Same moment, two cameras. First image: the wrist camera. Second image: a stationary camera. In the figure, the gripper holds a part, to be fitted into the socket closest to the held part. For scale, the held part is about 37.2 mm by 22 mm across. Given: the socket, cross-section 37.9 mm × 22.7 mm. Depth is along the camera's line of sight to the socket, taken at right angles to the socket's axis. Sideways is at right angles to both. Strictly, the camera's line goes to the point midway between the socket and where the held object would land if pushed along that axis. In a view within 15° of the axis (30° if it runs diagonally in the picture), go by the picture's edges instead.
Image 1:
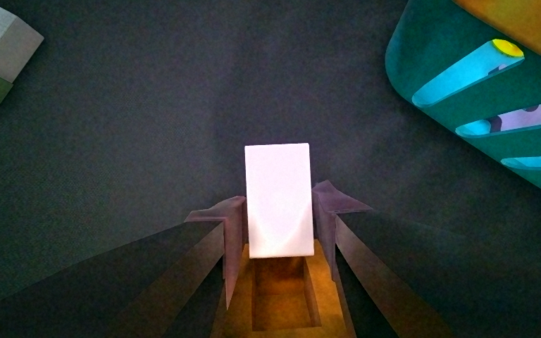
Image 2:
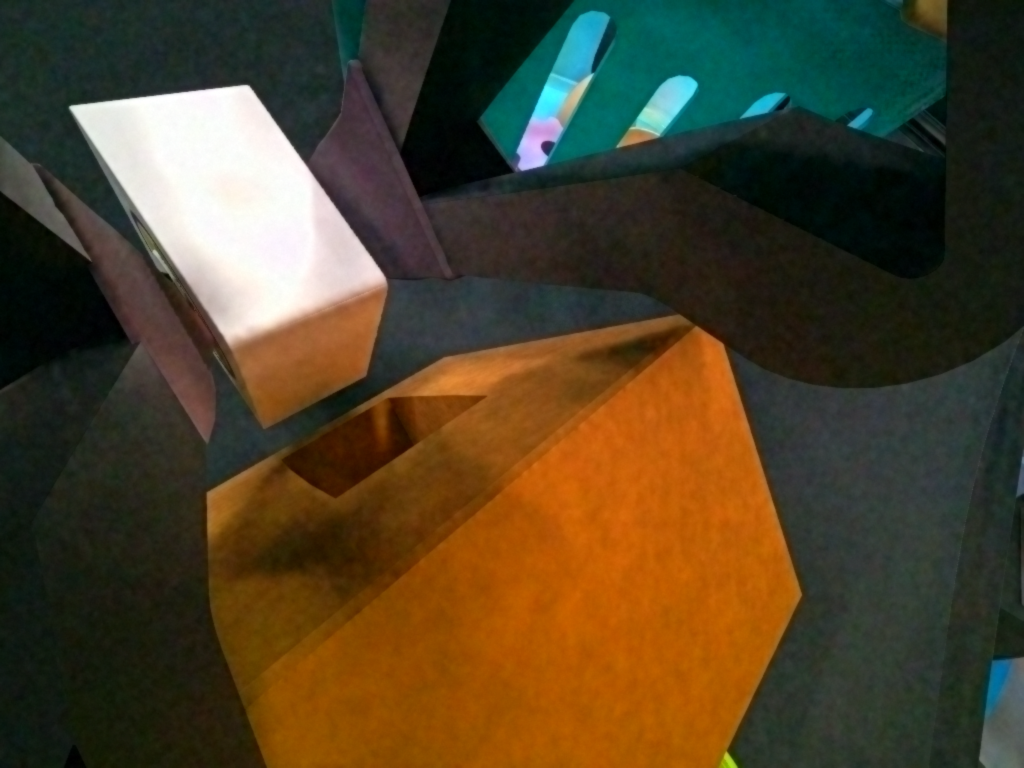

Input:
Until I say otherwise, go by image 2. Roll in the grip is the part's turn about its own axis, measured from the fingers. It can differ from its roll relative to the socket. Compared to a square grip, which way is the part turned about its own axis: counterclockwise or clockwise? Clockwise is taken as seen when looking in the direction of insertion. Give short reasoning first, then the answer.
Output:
Across its leading end, its midline runs from (252, 400) to (375, 340)
Square in the fingers, that would run from (252, 401) to (376, 338)
So it's rolled about 4° counterclockwise
Answer: counterclockwise

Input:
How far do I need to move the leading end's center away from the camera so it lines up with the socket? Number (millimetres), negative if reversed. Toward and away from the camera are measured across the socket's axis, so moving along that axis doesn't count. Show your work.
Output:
Image 2: leading end at (318, 367), socket at (369, 432)
Image 1: leading end at (279, 245), socket at (282, 285)
Let g be the gap along the axis, d the offset away from image 2's camera, and s the offset to the right in image 2
s ≈ -1.8 mm
In image 2 it looks 13.2 mm out along the axis: 0.98 g + 0.21 d = 13.2
In image 1 it looks 14.6 mm out along the axis: 0.74 g + 0.66 d - 0.11 s = 14.6
Solving: g = 11.6 mm, d = 8.8 mm
Answer: -8.8

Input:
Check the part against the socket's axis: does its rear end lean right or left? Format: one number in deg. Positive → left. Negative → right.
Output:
4

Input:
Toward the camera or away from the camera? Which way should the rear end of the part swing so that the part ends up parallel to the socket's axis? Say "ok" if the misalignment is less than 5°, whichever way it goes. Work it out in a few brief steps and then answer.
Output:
If it were straight, the part would be seen about 88° from end-on
It's seen about 109° from end-on
Its rear end leans 109 - 88 = 21° away from the camera, so its leading end points toward the camera
Answer: toward

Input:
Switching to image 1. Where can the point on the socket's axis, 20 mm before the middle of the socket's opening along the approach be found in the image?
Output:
(280, 239)

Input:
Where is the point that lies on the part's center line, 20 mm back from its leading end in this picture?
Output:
(277, 193)

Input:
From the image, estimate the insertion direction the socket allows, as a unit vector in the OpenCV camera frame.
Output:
[0.05, 0.94, 0.34]

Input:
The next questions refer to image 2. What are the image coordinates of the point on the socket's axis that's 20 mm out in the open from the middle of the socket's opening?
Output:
(300, 312)

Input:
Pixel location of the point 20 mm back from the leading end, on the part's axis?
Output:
(252, 271)

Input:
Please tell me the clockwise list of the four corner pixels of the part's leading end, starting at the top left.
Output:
(230, 348), (390, 282), (366, 378), (265, 431)

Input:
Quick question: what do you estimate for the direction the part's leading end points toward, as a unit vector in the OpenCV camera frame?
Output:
[0.58, 0.81, -0.07]

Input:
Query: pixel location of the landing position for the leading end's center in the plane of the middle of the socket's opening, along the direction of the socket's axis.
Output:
(354, 428)

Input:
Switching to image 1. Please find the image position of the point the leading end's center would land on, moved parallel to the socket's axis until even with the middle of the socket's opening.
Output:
(280, 269)

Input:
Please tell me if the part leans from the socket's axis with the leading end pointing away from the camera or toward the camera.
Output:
toward

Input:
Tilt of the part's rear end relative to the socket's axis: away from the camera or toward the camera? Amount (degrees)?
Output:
away, 22°
